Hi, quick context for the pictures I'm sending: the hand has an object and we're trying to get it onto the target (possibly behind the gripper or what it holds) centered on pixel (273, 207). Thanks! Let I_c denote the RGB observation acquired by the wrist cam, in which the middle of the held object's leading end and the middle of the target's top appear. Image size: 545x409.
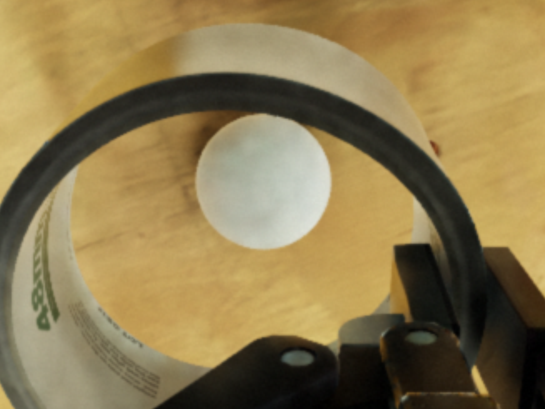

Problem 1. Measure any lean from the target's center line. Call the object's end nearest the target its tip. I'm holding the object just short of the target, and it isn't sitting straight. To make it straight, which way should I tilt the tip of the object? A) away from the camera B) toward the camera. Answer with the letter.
B
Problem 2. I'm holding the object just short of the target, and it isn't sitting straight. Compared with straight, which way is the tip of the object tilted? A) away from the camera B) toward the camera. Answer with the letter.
A
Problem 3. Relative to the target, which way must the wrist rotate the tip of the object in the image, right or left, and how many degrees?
Left, 9.1 degrees
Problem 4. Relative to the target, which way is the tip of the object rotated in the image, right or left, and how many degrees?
Right, 9.1 degrees
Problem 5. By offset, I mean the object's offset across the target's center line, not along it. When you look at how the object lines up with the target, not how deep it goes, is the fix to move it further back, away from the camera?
Yes
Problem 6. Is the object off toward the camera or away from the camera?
toward the camera
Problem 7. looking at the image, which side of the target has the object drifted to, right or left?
left
